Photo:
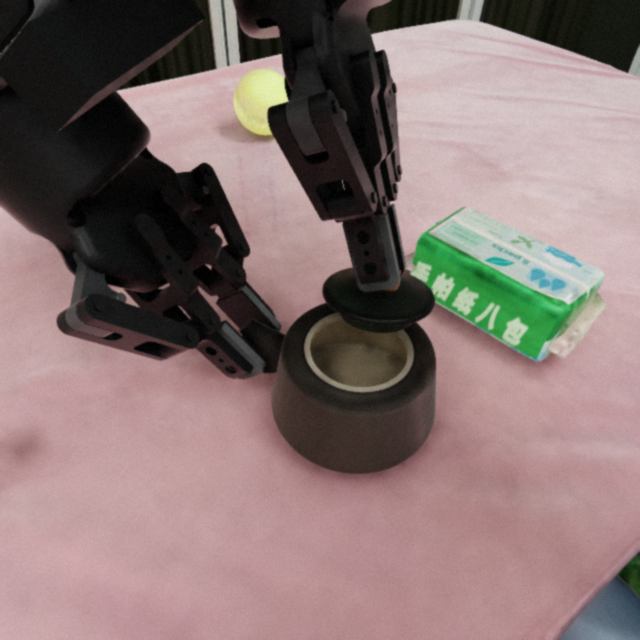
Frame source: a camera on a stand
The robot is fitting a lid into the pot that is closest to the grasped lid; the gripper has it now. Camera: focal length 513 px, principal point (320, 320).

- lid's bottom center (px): (375, 312)
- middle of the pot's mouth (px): (358, 347)
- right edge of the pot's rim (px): (408, 354)
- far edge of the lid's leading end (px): (377, 293)
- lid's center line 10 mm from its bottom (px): (377, 296)
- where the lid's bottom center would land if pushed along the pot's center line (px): (373, 329)

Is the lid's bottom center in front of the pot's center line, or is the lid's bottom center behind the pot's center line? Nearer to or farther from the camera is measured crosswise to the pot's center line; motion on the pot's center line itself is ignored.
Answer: behind

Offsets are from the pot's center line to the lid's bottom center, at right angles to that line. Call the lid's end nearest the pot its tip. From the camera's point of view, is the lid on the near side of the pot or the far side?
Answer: The far side.

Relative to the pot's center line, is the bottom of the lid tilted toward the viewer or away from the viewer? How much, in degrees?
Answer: toward, 13 degrees

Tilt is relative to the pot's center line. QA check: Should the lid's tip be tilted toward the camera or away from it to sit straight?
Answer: The tip should be tilted 13° away from the camera.
